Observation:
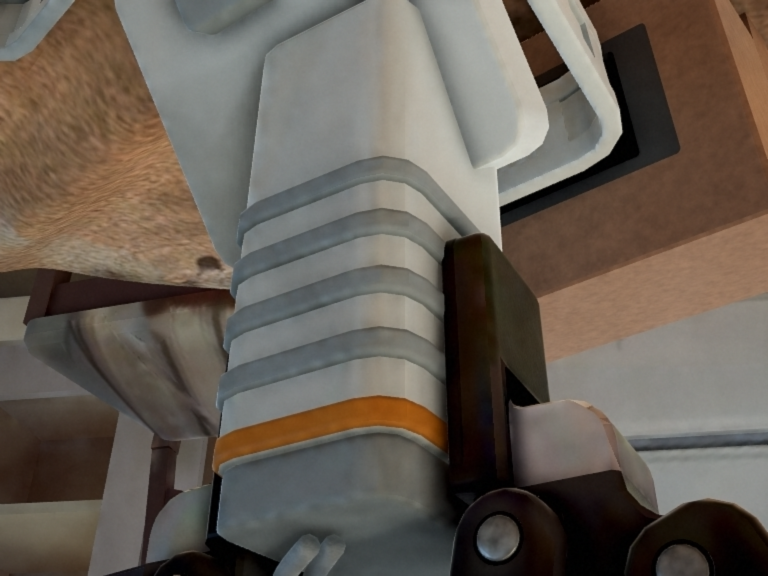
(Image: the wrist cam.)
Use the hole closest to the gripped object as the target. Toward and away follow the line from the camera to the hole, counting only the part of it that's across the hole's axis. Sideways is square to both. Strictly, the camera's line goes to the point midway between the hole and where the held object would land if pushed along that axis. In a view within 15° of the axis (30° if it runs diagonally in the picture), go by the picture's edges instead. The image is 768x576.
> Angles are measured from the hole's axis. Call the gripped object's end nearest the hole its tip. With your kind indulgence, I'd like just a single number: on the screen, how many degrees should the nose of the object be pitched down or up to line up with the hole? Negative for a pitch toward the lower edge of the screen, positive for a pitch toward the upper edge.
+11°
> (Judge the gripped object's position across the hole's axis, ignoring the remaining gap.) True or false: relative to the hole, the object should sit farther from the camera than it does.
True
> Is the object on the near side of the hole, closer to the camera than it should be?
Yes
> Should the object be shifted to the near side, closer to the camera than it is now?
No
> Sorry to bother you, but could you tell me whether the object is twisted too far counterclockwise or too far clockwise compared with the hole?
Counterclockwise
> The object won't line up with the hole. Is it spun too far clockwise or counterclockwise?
It's spun 4° too far counterclockwise.
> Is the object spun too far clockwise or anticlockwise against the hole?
anticlockwise
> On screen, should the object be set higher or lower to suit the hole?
higher
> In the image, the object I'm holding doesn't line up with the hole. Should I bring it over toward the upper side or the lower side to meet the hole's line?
upper
